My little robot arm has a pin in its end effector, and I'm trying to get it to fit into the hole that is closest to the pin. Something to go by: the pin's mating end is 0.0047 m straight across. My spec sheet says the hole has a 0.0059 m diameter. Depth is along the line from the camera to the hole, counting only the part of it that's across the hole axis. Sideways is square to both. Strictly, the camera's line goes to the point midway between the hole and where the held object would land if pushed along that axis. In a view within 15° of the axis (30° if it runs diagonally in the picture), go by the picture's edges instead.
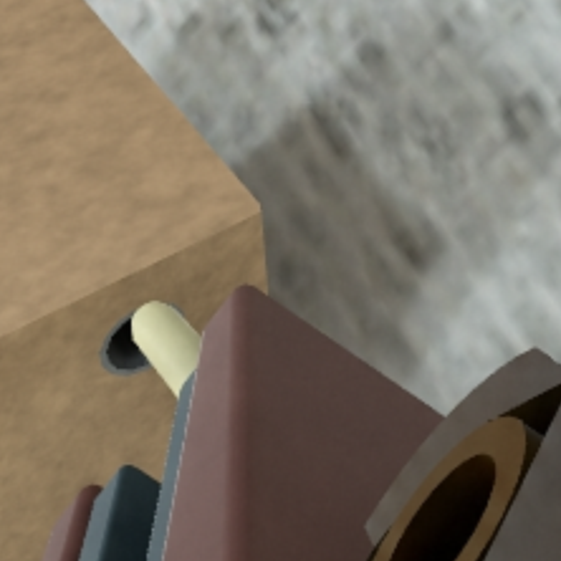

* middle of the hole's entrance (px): (142, 339)
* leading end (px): (145, 314)
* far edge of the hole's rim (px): (157, 358)
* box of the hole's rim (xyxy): [106, 307, 178, 370]
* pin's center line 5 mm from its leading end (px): (187, 364)
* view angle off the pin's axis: 59°
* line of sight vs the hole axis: 54°
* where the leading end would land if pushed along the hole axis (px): (119, 279)
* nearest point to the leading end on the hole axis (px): (168, 374)
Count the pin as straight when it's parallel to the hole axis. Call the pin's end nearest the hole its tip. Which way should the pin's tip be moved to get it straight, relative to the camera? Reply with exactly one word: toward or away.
away
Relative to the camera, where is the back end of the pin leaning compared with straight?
Away from the camera
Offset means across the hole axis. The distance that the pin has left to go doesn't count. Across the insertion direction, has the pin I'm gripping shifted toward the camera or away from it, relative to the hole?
It has shifted toward the camera.
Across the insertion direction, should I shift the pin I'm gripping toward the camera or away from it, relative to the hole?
I should shift it away from the camera.
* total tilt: 7°
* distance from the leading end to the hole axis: 7 mm
